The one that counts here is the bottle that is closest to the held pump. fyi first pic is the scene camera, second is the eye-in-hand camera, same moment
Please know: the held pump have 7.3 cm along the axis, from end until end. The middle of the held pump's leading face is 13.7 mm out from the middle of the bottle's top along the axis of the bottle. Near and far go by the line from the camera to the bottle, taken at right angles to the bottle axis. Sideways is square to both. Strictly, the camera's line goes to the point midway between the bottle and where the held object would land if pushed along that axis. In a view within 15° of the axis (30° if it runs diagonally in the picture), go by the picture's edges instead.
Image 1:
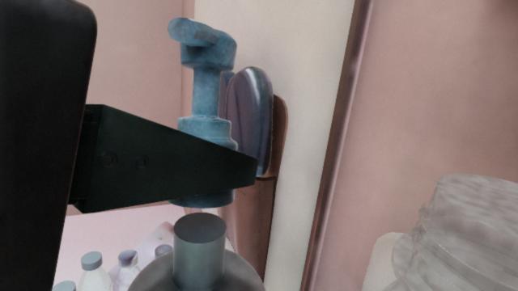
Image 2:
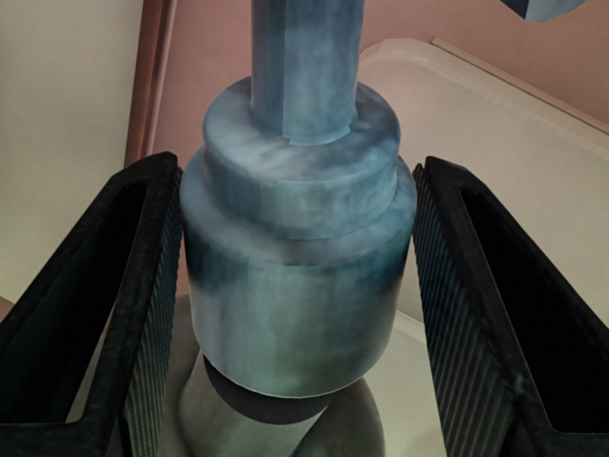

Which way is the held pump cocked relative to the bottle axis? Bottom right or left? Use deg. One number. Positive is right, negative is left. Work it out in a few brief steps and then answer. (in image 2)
Bottom at (292, 314)
30 mm back along its center line: (300, 156)
If it were straight, that would be at (358, 194)
The difference has a component of 70.3 px left
At about 8.44 px/mm, that's 70.3 / 8.44 = 8.3 mm
Its tail end leans asin(8.3 / 30) = 16° that way, so its bottom points right
Answer: 16
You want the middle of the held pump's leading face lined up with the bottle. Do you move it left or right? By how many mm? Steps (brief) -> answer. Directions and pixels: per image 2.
Bottom at (292, 314), bottle at (275, 354)
Gap along the axis ≈ 13.7 mm
Pushed straight on, it lands at (271, 353)
Its miss has a component of 3.4 px left
Scale that way ≈ 6.11 px/mm
Offset = 3.4 / 6.11 = 0.6 mm
Answer: Right, 0.6 mm
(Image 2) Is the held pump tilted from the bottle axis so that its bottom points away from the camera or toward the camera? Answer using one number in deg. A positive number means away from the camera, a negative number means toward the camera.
-4
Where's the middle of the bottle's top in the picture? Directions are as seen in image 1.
(200, 226)
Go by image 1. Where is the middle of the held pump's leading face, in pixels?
(200, 199)
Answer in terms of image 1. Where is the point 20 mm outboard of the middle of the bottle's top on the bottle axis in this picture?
(201, 187)
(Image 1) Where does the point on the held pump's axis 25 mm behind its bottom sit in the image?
(203, 143)
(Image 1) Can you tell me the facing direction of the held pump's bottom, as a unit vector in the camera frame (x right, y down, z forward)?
[-0.06, 1.00, 0.06]
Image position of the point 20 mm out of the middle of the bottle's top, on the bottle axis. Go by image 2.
(308, 295)
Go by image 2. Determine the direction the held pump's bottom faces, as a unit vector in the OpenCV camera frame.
[-0.04, 0.72, 0.70]
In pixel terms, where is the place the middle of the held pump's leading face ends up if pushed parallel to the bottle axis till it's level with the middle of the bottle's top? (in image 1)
(199, 226)
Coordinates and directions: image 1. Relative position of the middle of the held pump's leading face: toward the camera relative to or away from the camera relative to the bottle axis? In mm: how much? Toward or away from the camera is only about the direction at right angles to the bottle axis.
Away, 0.5 mm
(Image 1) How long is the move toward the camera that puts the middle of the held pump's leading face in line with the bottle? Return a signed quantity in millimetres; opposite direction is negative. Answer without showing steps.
0.5
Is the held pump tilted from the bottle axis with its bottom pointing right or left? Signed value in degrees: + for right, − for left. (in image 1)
-1
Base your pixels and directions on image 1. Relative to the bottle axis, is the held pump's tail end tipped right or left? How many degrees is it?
Right, 1 degree
